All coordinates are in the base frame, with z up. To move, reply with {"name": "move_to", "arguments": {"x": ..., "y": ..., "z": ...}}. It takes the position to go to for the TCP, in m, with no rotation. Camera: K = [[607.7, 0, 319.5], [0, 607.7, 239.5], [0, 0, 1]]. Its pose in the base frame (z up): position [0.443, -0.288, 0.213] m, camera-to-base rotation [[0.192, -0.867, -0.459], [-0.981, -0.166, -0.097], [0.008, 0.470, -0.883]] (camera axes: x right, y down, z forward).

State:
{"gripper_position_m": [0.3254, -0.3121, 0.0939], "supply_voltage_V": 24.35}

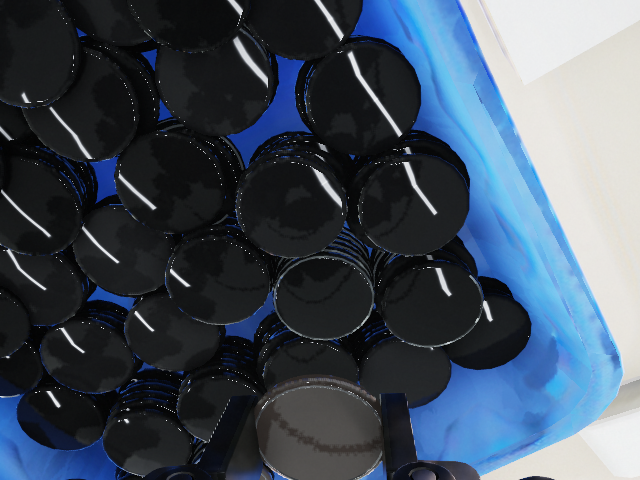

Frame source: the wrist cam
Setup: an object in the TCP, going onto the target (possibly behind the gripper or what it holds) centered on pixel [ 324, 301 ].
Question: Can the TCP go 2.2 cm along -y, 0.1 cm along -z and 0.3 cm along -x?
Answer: {"name": "move_to", "arguments": {"x": 0.3224, "y": -0.3341, "z": 0.0929}}
